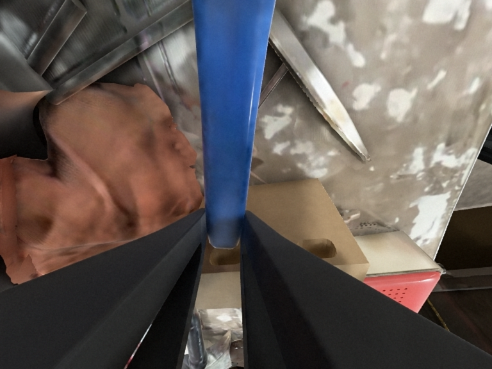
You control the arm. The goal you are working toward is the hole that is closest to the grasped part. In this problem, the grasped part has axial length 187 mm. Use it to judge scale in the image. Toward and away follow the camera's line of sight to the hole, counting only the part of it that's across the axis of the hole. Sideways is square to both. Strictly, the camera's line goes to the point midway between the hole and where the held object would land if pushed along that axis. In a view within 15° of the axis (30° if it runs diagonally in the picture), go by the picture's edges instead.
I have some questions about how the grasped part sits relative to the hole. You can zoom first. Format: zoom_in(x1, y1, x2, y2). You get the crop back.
zoom_in(130, 140, 280, 290)
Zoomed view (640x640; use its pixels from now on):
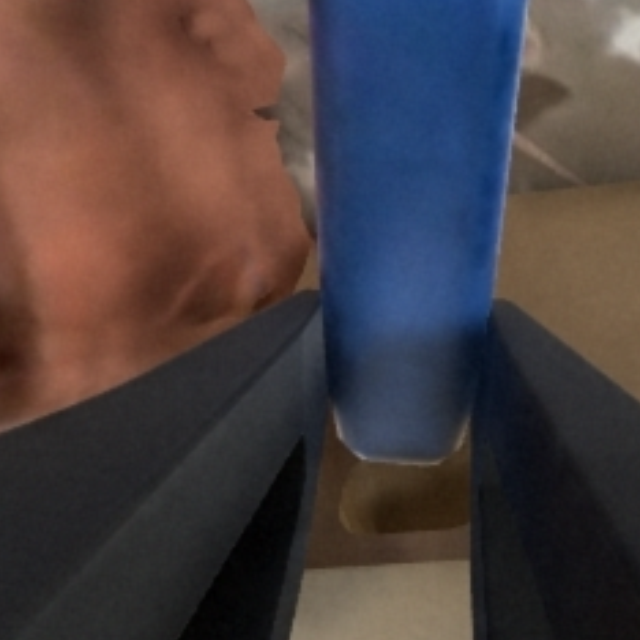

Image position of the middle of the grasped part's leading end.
(401, 445)

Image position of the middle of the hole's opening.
(412, 489)

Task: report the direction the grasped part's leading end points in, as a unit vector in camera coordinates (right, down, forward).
[-0.11, 0.75, 0.65]

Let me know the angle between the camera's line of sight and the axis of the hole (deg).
37.4 deg

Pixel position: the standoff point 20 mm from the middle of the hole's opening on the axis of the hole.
(373, 378)

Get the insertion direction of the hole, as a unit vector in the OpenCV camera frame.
[0.16, 0.82, 0.55]

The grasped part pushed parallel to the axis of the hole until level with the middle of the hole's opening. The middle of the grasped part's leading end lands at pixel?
(417, 489)

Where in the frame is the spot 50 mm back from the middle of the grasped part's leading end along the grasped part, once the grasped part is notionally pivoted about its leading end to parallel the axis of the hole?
(262, 51)

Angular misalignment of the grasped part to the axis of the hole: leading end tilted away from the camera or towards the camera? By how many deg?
away, 12.6 deg

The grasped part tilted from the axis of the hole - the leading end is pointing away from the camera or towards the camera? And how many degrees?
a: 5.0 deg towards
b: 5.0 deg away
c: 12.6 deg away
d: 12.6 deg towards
c

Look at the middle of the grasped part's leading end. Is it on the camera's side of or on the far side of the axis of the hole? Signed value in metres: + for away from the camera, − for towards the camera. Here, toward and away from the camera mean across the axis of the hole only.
-0.0004

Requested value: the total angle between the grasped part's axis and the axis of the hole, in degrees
16.8 deg

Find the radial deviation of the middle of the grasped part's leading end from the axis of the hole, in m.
0.0006 m
